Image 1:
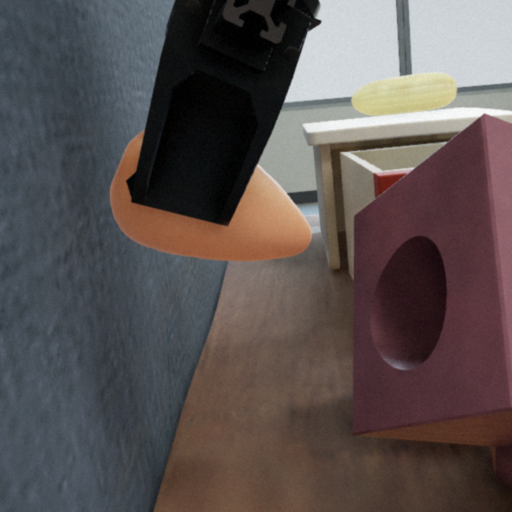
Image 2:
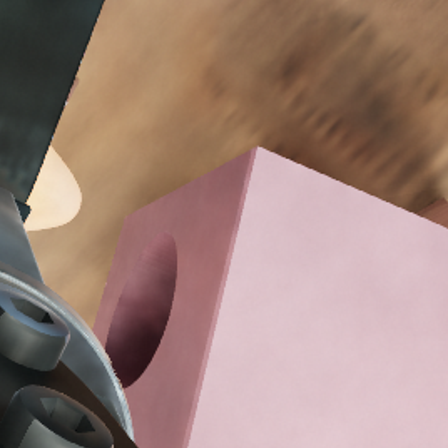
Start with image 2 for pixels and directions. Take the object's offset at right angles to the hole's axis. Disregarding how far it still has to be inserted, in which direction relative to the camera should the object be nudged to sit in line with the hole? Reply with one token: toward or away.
away

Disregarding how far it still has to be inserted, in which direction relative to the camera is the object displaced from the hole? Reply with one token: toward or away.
toward

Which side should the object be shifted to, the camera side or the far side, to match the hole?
The far side, 13 mm.

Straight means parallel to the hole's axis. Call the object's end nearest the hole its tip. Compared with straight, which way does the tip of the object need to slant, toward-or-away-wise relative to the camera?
Toward the camera

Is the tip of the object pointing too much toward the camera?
No

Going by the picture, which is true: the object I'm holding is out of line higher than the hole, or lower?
higher
